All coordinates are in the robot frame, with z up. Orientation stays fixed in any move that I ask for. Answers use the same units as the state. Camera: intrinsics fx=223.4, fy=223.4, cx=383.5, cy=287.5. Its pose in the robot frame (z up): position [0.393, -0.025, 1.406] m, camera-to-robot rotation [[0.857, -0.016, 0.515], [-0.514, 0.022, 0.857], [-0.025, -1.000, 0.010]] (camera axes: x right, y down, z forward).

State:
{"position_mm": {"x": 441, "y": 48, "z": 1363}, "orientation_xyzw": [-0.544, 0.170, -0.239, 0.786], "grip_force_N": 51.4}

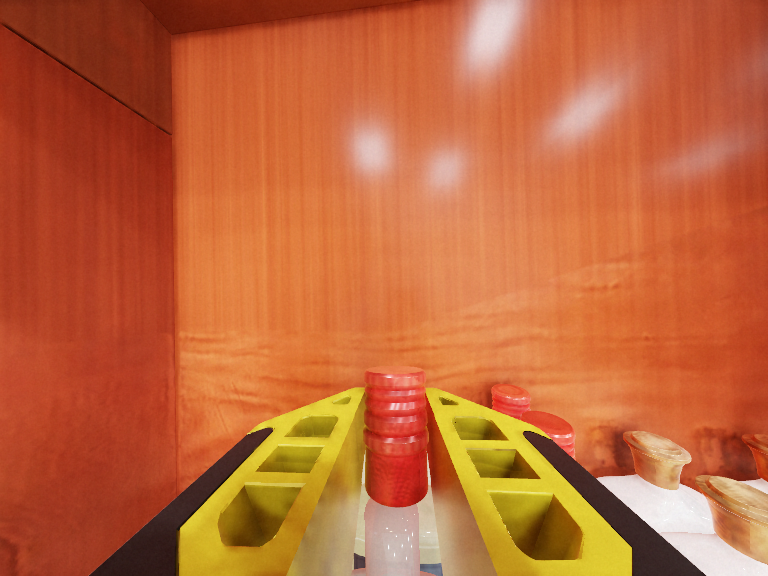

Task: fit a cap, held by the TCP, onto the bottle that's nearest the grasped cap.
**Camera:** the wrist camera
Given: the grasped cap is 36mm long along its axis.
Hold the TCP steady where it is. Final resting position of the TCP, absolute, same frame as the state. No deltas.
{"x": 441, "y": 48, "z": 1363}

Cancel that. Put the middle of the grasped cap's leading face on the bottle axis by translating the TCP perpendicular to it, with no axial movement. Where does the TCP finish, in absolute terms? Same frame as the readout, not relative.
{"x": 441, "y": 51, "z": 1363}
